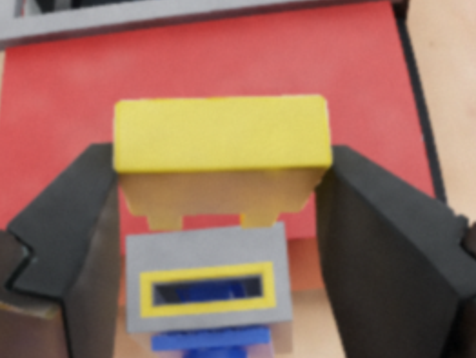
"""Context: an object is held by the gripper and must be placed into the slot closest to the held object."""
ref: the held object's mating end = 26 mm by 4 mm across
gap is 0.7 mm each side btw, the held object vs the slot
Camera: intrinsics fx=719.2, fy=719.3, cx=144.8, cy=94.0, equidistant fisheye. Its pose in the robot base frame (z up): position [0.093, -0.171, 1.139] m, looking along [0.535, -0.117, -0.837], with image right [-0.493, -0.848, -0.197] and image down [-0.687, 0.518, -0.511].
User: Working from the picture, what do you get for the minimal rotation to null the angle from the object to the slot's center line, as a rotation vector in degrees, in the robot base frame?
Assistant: [-2, 12, 0]
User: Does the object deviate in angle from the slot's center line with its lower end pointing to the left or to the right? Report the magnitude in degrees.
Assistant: Left, 5°
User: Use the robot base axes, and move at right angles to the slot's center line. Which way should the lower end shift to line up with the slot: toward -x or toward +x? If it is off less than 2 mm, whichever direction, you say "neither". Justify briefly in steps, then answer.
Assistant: Move to the right ≈ -6.5 mm, along [-0.21, -0.98, 0.00]
Move further from the camera ≈ -4.7 mm, along [0.98, -0.21, 0.00]
x: -6.5 × -0.21 + -4.7 × 0.98 = -3.2 mm
Final answer: -x
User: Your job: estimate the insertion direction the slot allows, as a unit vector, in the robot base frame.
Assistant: [0.00, 0.00, -1.00]
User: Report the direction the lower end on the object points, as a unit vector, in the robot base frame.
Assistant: [0.21, 0.04, -0.98]
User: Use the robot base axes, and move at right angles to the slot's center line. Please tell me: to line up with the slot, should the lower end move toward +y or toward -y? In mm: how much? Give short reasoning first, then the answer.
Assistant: Move to the right ≈ -6.5 mm, along [-0.21, -0.98, 0.00]
Move further from the camera ≈ -4.7 mm, along [0.98, -0.21, 0.00]
y: -6.5 × -0.98 + -4.7 × -0.21 = 7.4 mm
Final answer: +y, 7.4 mm
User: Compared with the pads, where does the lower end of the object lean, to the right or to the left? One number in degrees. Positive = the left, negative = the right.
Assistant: -1
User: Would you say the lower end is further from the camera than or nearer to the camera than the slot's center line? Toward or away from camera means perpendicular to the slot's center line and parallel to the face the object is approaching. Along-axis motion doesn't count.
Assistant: Further
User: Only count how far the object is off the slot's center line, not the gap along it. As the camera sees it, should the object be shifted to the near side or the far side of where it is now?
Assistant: the near side
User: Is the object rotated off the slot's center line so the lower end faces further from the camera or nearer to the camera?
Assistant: Further
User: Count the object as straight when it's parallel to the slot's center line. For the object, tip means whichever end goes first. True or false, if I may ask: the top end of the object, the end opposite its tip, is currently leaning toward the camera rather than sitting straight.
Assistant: True
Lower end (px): (210, 223)
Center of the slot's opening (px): (206, 290)
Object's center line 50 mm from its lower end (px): (219, 156)
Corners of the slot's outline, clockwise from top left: (151, 281), (262, 272), (264, 297), (151, 306)
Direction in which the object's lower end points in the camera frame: [0.06, 0.38, 0.92]
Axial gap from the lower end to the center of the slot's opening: 29.7 mm
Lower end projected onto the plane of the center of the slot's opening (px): (224, 264)
